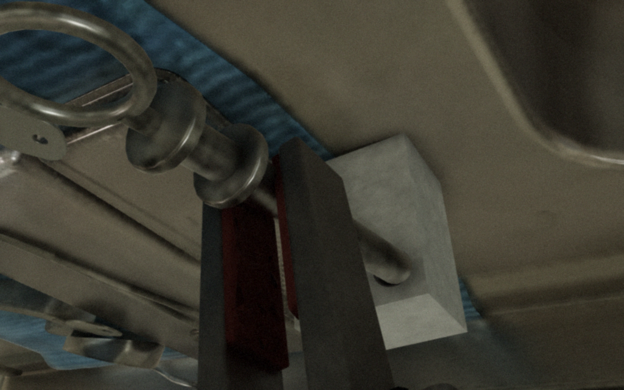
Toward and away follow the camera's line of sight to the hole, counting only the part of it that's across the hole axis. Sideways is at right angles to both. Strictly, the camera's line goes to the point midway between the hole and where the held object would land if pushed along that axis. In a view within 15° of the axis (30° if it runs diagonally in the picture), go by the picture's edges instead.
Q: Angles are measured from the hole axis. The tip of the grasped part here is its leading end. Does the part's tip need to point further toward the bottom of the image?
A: Yes
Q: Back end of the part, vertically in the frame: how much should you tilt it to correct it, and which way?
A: 7°, up
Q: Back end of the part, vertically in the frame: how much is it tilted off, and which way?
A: 7°, down
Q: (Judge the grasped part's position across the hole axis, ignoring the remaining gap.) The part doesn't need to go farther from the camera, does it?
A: Yes, it does.
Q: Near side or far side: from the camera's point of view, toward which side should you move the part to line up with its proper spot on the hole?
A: Far side
